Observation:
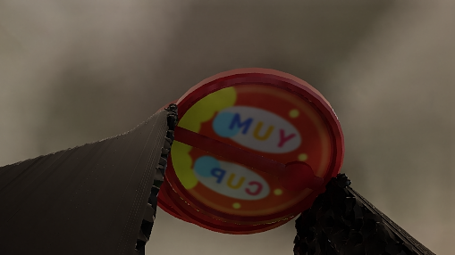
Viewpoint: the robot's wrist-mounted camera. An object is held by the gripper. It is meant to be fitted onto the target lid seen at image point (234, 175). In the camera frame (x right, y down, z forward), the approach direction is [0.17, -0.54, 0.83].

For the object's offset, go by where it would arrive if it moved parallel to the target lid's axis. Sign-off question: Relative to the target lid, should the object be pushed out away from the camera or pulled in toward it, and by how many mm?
Out away from the camera, 10.0 mm
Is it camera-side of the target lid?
Yes.
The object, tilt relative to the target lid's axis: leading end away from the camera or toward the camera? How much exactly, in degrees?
Toward, 1°
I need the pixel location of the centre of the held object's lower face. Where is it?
[247, 151]
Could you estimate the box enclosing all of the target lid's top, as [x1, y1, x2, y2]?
[155, 101, 319, 234]
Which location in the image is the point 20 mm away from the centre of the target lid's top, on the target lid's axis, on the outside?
[233, 218]
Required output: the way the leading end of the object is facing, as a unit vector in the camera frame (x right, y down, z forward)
[0.16, -0.55, 0.82]
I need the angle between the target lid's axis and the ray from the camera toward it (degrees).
35°
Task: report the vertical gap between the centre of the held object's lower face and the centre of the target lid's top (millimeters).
2.4 mm
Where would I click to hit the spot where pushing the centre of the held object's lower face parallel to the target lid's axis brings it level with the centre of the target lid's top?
[247, 147]
